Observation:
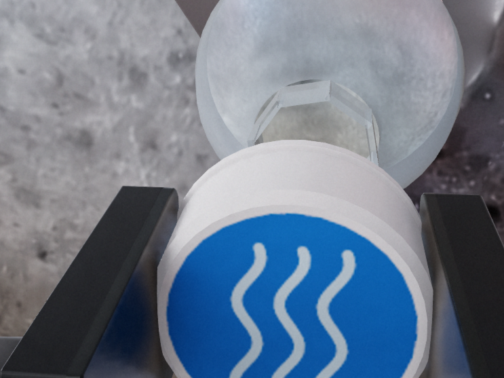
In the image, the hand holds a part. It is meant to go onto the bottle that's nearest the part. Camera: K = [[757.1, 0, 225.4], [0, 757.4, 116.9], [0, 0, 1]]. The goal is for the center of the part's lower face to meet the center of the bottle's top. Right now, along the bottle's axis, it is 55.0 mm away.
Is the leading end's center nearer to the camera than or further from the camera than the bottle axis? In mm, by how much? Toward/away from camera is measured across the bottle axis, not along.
nearer, 6.8 mm
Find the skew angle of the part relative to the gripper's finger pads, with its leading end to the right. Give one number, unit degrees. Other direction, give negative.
0
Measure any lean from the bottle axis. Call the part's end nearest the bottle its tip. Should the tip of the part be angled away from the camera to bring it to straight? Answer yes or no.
yes
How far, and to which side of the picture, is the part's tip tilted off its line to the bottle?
2° to the left
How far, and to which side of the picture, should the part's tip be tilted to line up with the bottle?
2° to the right
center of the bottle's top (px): [312, 156]
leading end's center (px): [296, 259]
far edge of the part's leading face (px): [280, 365]
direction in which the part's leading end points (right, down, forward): [0.13, -0.33, 0.94]
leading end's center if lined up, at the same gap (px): [290, 306]
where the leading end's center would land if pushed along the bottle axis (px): [316, 123]
